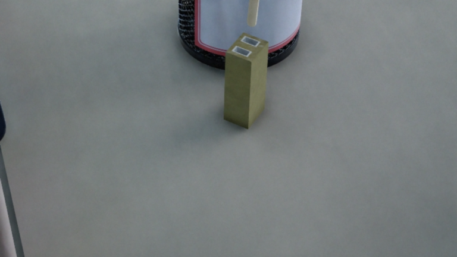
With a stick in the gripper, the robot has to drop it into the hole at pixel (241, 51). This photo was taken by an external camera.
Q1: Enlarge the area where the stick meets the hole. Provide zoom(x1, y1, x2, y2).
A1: zoom(190, 0, 290, 100)
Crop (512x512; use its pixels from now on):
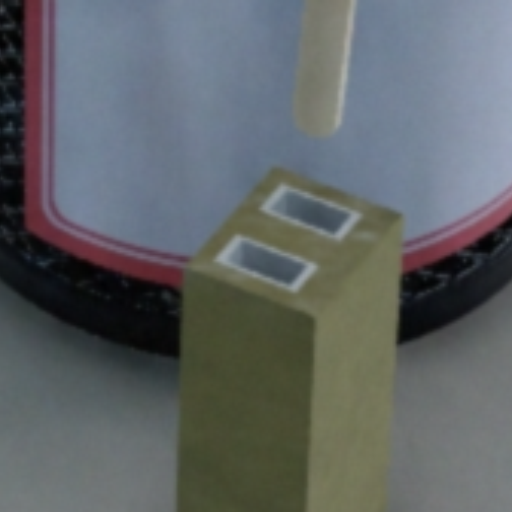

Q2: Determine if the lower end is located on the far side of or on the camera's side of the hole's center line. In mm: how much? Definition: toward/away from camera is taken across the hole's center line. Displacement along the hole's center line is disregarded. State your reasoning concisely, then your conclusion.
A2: Lower end at (314, 135), hole at (266, 263)
Gap along the axis ≈ 8.6 mm
Pushed straight in, it lands at (311, 193)
Its miss has a component of 71.8 px away from the camera
Scale that way ≈ 5.53 px/mm
Offset = 71.8 / 5.53 = 13.0 mm
Answer: far side, 13.0 mm

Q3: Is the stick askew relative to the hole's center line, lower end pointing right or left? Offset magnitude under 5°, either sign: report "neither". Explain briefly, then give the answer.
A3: Lower end at (314, 135)
10 mm back along its center line: (322, 61)
If it were straight, that would be at (317, 67)
The difference has a component of 5.2 px right
At about 8.72 px/mm, that's 5.2 / 8.72 = 0.6 mm
Its top leans asin(0.6 / 10) = 3° that way, so its lower end points left
Answer: neither

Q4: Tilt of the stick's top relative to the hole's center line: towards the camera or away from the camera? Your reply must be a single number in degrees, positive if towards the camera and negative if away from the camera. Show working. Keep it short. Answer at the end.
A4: If it were straight, the stick would be seen about 51° from end-on
It's seen about 58° from end-on
Its top leans 58 - 51 = 7° away from the camera, so its lower end points towards the camera
Answer: -7

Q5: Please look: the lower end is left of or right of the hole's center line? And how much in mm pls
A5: right, 4.9 mm

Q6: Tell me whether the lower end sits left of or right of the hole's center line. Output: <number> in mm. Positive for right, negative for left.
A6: 4.9
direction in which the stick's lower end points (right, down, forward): [-0.09, 0.79, 0.61]
